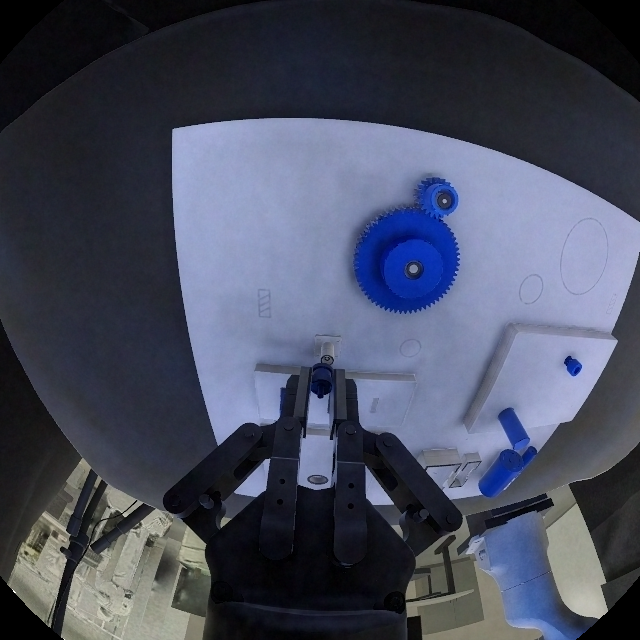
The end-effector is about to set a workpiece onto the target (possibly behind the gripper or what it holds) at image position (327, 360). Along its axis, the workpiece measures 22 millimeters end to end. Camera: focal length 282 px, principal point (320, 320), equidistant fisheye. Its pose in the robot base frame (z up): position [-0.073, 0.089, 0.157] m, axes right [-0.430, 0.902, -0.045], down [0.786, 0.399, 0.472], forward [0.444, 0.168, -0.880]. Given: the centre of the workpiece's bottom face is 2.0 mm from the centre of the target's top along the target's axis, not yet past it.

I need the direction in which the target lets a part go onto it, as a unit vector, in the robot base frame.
[0.00, 0.00, -1.00]
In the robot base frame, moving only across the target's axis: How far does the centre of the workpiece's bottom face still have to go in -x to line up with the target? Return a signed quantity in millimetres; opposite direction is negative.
7
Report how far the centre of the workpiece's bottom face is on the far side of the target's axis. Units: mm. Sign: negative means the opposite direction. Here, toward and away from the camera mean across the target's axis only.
7
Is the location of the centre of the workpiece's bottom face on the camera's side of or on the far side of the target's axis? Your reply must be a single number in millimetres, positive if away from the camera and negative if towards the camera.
7
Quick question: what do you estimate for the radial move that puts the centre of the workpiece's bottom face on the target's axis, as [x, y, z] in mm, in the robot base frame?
[-7.2, -0.1, 0.0]
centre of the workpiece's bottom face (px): (322, 370)
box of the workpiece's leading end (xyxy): [310, 362, 333, 379]
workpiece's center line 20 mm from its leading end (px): (320, 393)
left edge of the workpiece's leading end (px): (310, 370)
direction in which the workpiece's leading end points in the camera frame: [0.05, -0.52, 0.85]
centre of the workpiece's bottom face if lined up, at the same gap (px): (327, 362)
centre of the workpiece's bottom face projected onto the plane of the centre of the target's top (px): (322, 368)
